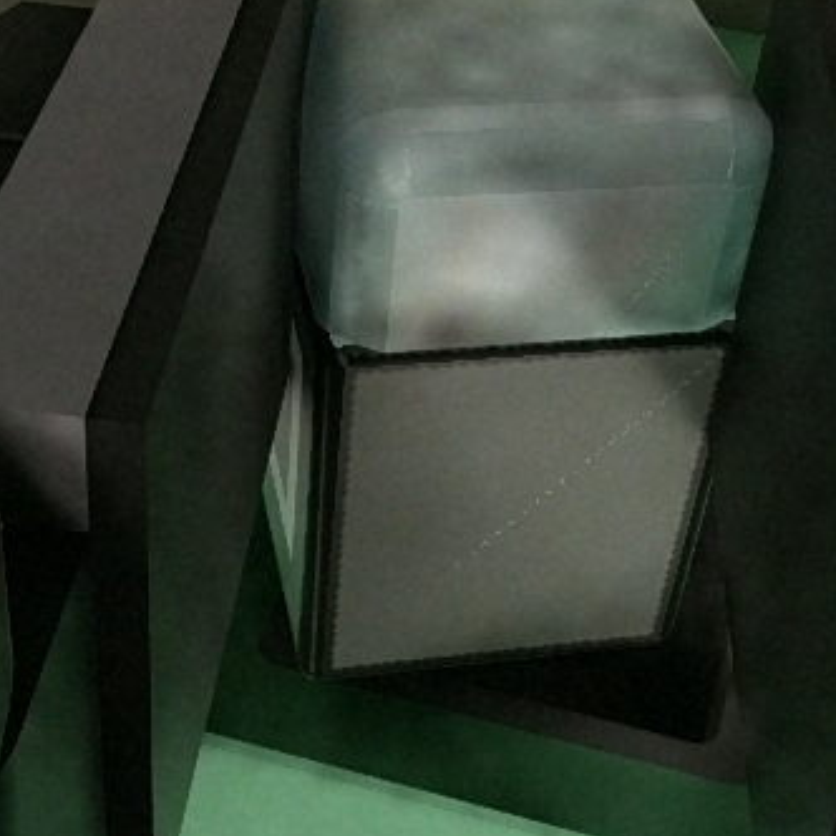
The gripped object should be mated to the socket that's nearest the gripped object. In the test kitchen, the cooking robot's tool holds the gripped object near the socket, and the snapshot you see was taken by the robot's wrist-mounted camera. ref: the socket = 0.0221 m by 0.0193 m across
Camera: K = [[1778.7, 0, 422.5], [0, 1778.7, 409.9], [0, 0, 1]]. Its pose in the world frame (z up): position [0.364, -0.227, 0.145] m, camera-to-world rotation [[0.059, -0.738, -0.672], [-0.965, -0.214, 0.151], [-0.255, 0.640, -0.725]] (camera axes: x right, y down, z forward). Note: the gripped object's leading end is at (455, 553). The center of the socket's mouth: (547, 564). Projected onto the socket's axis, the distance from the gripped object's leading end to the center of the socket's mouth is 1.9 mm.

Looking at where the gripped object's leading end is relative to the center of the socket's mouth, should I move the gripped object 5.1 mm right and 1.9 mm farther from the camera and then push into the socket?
Not yet. Roll the gripped object 28° clockwise, as seen from its tail end. Then make that move, and guide it straight in.
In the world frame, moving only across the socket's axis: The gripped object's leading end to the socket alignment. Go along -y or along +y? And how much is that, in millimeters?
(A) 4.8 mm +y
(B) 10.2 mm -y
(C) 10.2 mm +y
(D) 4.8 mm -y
D
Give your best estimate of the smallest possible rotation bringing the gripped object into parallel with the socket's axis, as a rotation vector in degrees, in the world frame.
[0, -1, 1]
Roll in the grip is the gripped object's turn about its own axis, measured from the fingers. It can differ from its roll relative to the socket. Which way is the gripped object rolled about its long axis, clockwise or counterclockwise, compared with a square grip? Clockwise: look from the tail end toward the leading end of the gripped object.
counterclockwise
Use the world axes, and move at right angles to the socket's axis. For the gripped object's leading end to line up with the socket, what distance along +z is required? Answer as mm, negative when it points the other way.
-2.5
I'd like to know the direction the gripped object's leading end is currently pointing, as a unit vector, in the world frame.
[-1.00, 0.02, 0.03]
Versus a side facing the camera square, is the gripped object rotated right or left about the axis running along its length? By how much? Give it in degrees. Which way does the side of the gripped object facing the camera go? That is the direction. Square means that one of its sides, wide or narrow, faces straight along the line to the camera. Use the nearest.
right, 19°
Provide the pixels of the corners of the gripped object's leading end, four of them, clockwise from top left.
(253, 463), (586, 436), (674, 650), (300, 691)
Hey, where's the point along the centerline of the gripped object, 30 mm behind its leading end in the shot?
(523, 73)
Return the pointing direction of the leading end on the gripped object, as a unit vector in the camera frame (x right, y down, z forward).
[-0.09, 0.75, 0.66]
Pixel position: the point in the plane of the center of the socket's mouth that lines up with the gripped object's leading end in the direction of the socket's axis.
(452, 576)
